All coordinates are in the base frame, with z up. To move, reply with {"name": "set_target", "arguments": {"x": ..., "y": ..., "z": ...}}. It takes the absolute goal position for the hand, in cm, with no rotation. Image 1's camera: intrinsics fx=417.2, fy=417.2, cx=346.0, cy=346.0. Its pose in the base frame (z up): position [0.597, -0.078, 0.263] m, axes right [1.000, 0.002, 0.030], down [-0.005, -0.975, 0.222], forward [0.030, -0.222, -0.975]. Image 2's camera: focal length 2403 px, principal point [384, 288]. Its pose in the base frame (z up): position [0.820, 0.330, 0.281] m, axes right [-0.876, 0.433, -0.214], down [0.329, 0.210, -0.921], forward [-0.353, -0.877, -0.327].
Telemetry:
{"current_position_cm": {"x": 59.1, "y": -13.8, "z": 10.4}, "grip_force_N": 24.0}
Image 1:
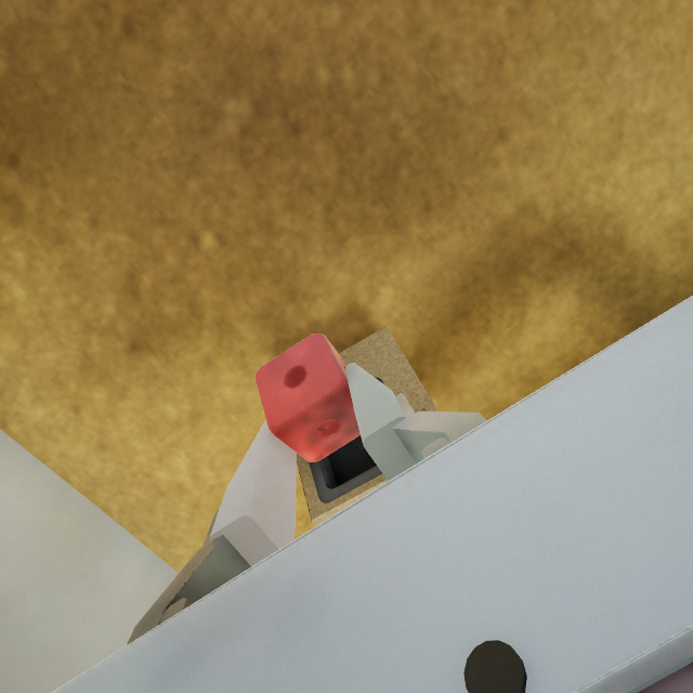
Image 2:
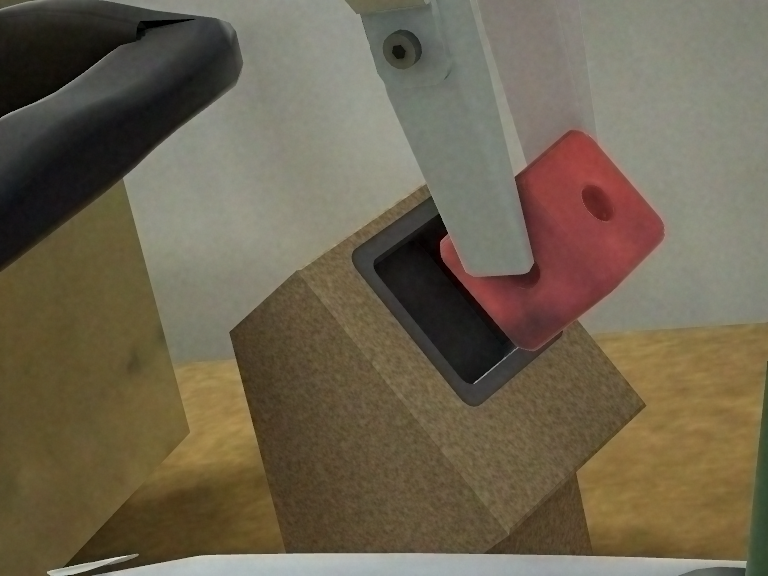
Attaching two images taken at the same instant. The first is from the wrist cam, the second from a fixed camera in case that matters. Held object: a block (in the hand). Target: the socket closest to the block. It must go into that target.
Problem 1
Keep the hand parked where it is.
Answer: {"name": "set_target", "arguments": {"x": 59.1, "y": -13.8, "z": 10.4}}
